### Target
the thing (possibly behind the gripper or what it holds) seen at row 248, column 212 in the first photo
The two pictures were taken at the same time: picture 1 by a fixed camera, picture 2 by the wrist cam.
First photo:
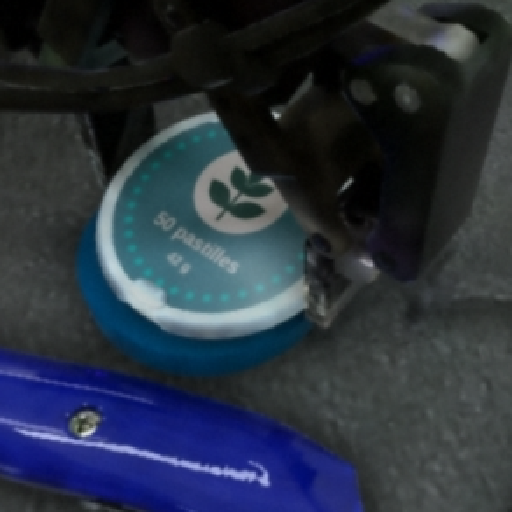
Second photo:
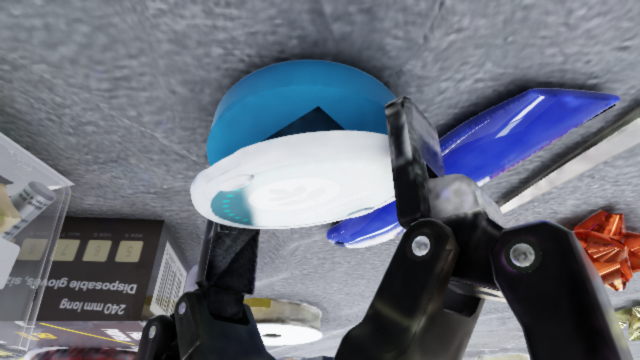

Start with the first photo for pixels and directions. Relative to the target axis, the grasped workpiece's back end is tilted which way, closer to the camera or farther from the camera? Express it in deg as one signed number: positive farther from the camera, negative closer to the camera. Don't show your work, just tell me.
-10
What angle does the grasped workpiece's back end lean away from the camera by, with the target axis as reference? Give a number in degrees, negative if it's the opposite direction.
-10
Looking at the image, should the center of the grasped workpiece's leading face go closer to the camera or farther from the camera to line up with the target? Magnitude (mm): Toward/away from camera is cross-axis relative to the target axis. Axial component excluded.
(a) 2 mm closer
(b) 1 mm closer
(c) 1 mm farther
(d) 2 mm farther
b
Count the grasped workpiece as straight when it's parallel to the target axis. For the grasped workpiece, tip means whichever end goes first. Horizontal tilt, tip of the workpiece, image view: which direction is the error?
Right
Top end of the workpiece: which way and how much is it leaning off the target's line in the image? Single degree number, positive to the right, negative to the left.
-13°
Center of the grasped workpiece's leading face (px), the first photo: (230, 217)
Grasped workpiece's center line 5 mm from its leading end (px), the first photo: (226, 209)
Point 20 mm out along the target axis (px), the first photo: (209, 207)
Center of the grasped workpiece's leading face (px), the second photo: (308, 185)
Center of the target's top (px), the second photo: (310, 165)
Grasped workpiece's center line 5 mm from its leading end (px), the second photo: (310, 198)
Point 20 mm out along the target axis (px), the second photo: (309, 209)
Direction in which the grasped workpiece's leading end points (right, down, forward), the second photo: [-0.15, -0.92, 0.36]
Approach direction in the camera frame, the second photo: [0.00, -0.82, 0.58]
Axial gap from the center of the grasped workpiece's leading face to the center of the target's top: 14 mm
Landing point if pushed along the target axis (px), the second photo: (308, 155)
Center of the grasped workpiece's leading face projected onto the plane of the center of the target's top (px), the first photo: (232, 244)
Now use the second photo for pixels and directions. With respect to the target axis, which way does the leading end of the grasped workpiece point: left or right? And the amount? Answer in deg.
Left, 9°
